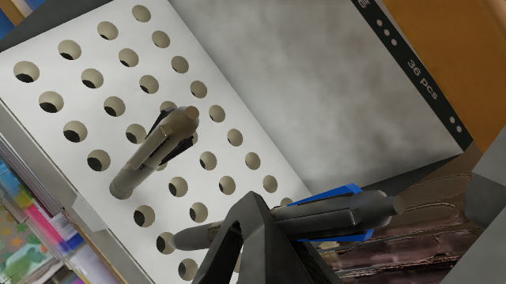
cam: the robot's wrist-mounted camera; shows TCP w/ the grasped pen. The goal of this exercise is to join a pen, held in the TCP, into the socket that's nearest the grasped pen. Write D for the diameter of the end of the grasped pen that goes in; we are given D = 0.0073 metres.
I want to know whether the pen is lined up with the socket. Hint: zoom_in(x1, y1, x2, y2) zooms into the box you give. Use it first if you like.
zoom_in(120, 184, 220, 284)
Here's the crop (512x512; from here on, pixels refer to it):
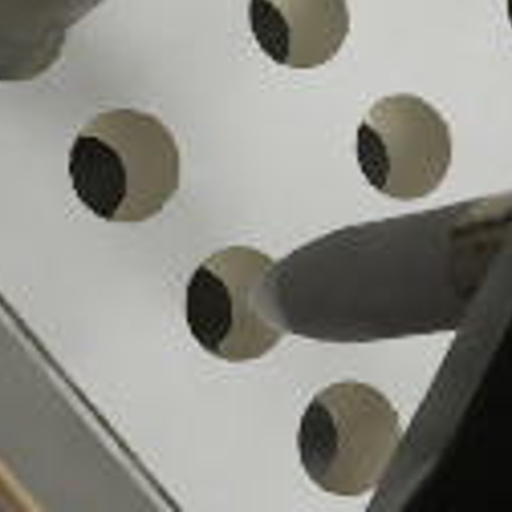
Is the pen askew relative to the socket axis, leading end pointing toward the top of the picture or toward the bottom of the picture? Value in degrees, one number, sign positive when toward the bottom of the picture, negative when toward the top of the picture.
-0.6
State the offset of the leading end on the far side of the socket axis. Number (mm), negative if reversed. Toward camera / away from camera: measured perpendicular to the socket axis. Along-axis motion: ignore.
-2
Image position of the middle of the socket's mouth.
(239, 303)
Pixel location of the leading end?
(259, 300)
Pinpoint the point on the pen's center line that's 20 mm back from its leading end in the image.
(346, 285)
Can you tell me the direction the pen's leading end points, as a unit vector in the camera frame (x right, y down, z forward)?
[-0.56, 0.25, 0.79]
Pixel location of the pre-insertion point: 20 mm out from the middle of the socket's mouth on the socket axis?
(316, 288)
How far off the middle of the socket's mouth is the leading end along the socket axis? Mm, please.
10 mm
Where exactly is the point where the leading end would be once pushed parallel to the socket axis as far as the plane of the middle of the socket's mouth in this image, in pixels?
(221, 307)
